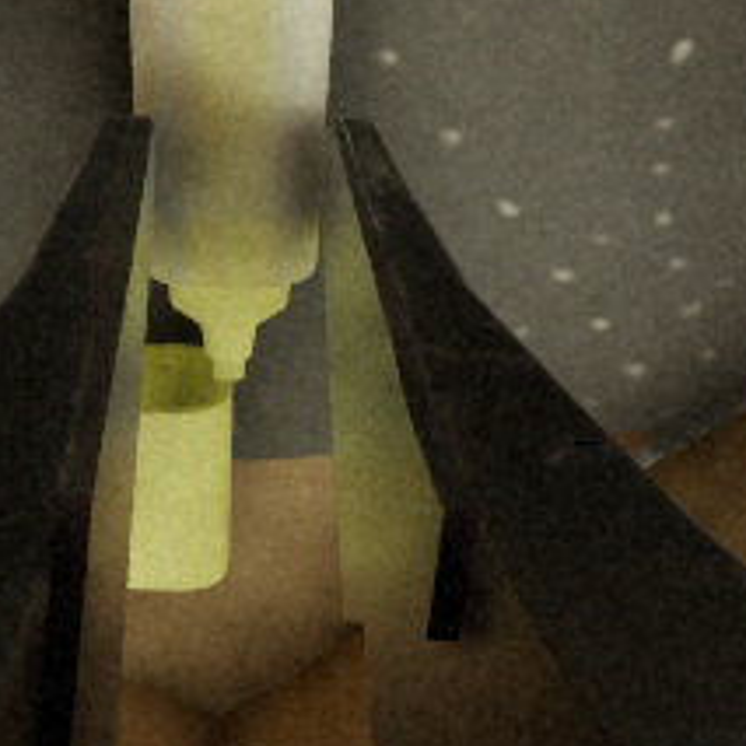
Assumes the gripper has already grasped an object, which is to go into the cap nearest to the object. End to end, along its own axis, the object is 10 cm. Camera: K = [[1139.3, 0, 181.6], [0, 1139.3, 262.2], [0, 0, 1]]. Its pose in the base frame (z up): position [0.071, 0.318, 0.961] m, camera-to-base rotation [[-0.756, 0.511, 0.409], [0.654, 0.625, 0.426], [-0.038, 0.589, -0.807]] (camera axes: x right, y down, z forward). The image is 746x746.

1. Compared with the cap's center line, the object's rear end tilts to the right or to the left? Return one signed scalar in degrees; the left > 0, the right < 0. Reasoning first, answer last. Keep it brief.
Leading end at (228, 376)
50 mm back along its center line: (230, 75)
If it were straight, that would be at (230, 71)
The difference has a component of 0.3 px to the left
At about 8.19 px/mm, that's 0.3 / 8.19 = 0.0 mm
Its rear end leans asin(0.0 / 50) = 0° that way
Answer: 0

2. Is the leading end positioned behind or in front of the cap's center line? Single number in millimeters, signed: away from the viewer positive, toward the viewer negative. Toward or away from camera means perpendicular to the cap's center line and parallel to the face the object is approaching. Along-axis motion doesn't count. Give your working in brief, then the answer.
Leading end at (228, 376), cap at (153, 377)
Gap along the axis ≈ 1.8 mm
Pushed straight in, it lands at (228, 386)
Its miss has a component of 10.3 px toward the viewer
Scale that way ≈ 4.49 px/mm
Offset = 10.3 / 4.49 = 2.3 mm
Answer: -2.3

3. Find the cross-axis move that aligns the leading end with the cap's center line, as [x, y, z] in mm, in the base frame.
[8.6, -7.2, -1.8]

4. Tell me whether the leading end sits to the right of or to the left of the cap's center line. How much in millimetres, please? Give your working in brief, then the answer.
Leading end at (228, 376), cap at (153, 377)
Gap along the axis ≈ 1.8 mm
Pushed straight in, it lands at (228, 386)
Its miss has a component of 74.1 px to the right
Scale that way ≈ 6.66 px/mm
Offset = 74.1 / 6.66 = 11.1 mm
Answer: right, 11.1 mm

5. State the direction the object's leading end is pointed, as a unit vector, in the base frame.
[0.64, 0.77, -0.02]
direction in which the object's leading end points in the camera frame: [0.02, 0.79, 0.61]
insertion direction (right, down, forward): [0.02, 0.81, 0.59]
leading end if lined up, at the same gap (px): (153, 368)
